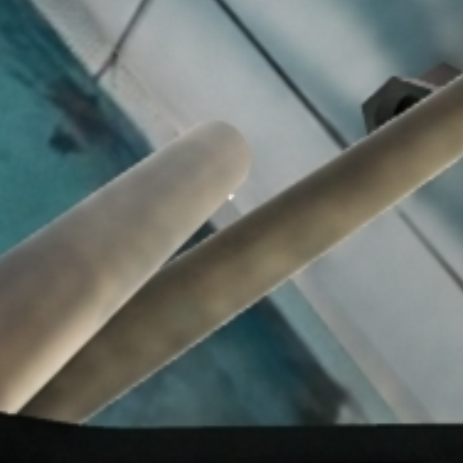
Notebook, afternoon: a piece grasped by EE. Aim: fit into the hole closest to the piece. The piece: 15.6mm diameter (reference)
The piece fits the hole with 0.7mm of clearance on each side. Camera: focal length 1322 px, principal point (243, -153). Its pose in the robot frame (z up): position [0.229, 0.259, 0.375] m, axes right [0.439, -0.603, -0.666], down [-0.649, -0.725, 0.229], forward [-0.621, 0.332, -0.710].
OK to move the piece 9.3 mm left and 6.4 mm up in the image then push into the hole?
No. That move goes the wrong way. Swing the piece's back end 6° left and 8° up in the image, pivoting on its leading end. Move the piece 9.3 mm right and 6.4 mm up in the image. Then push it straight in.
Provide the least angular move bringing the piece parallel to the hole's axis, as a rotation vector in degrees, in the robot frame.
[-8, 1, 6]
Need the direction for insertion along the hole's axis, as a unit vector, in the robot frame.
[-0.57, 0.00, -0.82]
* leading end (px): (214, 157)
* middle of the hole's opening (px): (401, 119)
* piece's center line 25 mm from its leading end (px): (185, 181)
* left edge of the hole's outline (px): (374, 118)
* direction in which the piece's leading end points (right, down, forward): [0.20, 0.05, 0.98]
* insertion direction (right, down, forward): [0.30, 0.18, 0.94]
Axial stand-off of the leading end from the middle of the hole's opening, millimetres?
Can't tell exactly from nearly end-on: roughly 143 to 188 mm. A side view would help.
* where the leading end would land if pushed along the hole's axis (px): (373, 139)
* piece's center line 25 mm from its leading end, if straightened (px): (172, 162)
